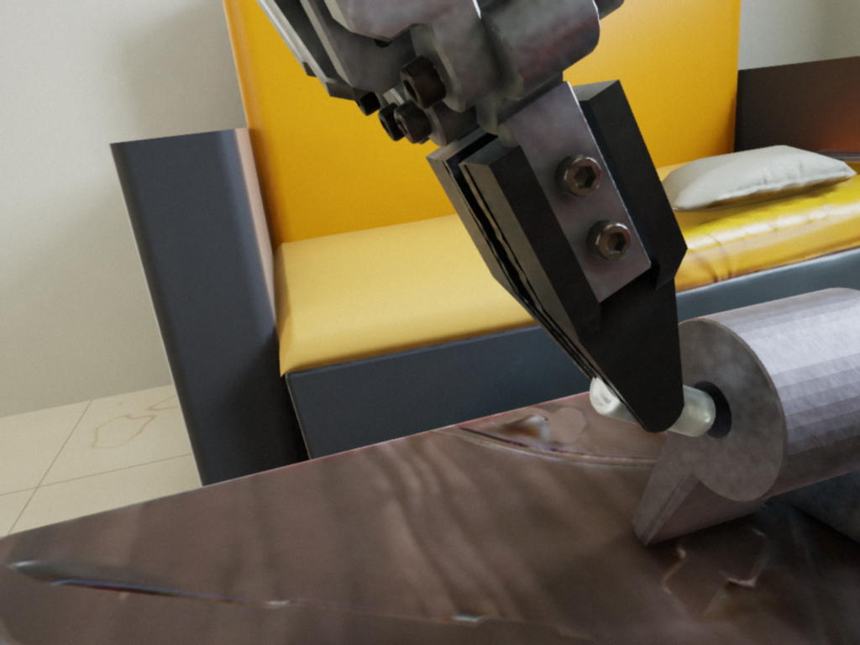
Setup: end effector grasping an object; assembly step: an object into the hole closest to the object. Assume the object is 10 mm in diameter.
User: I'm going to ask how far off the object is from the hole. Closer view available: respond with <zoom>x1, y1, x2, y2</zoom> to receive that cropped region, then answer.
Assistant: <zoom>580, 310, 810, 540</zoom>
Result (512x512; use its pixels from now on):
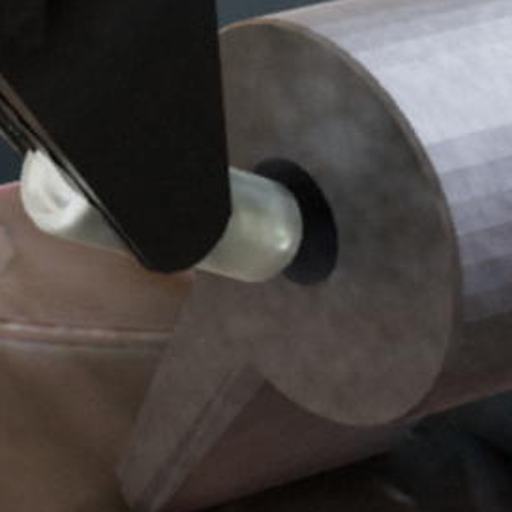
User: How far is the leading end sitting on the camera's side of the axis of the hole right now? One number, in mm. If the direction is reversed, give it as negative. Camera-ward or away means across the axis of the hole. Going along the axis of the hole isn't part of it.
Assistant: 0.5
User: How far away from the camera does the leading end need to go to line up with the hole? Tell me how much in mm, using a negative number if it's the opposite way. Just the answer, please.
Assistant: 0.5
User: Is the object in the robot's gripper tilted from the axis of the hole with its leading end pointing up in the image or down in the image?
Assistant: Down
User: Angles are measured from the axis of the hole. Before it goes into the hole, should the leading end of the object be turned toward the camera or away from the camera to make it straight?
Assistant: toward
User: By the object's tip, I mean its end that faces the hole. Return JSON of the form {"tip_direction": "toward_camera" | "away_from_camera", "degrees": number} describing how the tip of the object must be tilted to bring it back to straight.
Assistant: {"tip_direction": "toward_camera", "degrees": 16}
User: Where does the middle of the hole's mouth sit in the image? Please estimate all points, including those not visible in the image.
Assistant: [290, 221]
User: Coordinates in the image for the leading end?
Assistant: [266, 232]
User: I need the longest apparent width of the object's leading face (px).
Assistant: 103
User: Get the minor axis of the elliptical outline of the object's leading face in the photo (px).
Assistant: 80
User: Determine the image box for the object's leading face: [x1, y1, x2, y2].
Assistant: [227, 182, 308, 284]
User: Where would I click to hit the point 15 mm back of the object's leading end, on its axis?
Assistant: [128, 191]
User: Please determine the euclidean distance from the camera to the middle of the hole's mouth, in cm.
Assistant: 13.2 cm
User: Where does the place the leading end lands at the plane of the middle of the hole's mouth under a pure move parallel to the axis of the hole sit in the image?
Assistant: [295, 225]
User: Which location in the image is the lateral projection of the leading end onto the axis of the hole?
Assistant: [262, 229]
